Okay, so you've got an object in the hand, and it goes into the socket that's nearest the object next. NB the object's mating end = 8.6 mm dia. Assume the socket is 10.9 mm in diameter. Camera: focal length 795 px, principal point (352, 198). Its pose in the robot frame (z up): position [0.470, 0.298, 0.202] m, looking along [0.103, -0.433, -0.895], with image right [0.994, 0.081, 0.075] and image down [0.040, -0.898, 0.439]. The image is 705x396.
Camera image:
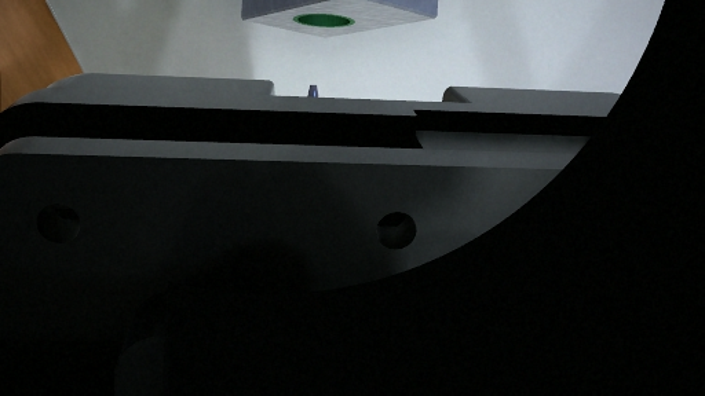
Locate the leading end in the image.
(313, 85)
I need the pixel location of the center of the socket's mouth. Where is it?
(323, 20)
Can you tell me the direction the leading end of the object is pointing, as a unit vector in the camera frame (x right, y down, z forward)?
[0.03, -1.00, -0.07]
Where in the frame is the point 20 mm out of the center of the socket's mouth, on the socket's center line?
(320, 117)
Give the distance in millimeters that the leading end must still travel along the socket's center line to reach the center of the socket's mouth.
13.6 mm
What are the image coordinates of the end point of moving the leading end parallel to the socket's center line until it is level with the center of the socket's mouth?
(316, 18)
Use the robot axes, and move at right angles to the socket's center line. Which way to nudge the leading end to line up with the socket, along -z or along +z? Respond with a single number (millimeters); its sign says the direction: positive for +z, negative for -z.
-1.6
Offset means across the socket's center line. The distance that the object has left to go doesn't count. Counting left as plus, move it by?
-1.6 mm
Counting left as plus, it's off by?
1.6 mm
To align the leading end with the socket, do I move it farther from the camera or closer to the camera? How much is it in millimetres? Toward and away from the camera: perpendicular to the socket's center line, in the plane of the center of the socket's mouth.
Farther, 1.9 mm
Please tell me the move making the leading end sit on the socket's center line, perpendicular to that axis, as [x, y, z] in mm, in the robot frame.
[1.7, -0.8, -1.6]
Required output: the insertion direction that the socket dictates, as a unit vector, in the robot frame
[0.00, 0.90, -0.43]
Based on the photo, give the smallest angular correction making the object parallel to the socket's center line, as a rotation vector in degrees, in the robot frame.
[-3, 0, -1]
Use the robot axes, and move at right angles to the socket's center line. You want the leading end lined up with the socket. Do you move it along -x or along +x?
+x
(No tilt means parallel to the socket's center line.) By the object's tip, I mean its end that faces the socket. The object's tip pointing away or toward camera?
toward
